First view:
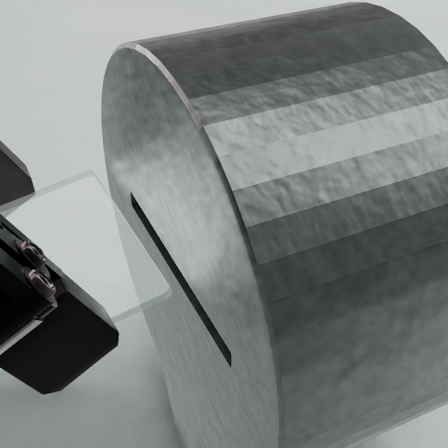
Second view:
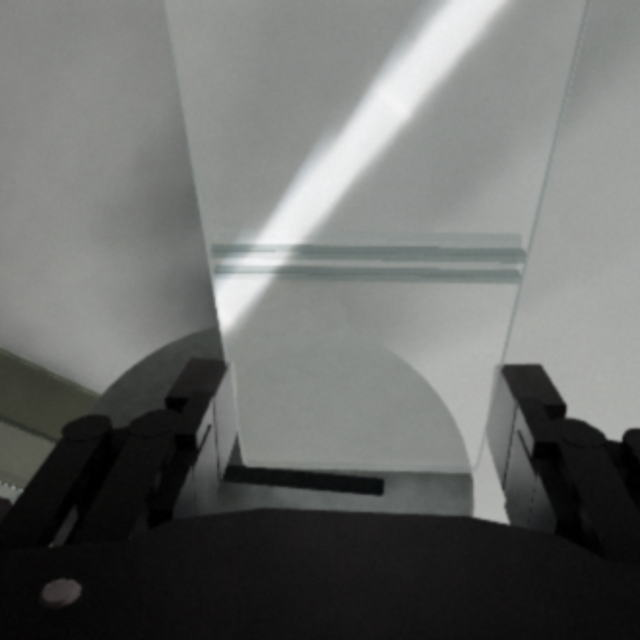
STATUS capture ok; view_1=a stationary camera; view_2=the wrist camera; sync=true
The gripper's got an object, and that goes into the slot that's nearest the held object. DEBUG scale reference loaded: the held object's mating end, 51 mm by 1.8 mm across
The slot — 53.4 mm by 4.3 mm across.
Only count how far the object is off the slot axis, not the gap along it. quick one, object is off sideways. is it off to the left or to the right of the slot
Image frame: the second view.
to the right
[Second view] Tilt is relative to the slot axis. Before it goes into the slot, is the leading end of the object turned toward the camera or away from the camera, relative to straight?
toward
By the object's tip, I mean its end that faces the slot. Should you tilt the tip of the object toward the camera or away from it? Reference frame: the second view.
away
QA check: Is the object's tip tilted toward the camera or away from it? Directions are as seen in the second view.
The tip is tilted 9.6° toward the camera.
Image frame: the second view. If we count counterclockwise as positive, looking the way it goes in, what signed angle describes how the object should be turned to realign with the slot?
-3.6°
